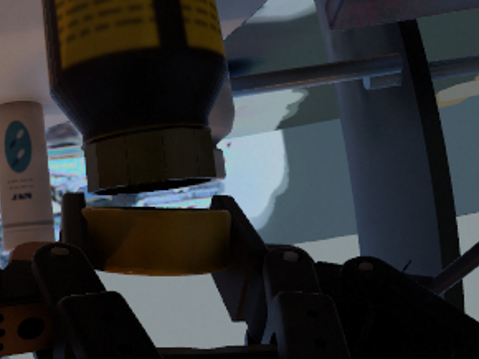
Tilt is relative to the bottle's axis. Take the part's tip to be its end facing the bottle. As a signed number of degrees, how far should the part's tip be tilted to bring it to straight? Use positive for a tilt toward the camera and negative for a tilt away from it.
-4°
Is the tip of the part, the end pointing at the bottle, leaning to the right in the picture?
Yes
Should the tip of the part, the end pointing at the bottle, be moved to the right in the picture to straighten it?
No
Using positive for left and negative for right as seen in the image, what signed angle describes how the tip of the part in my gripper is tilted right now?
-9°
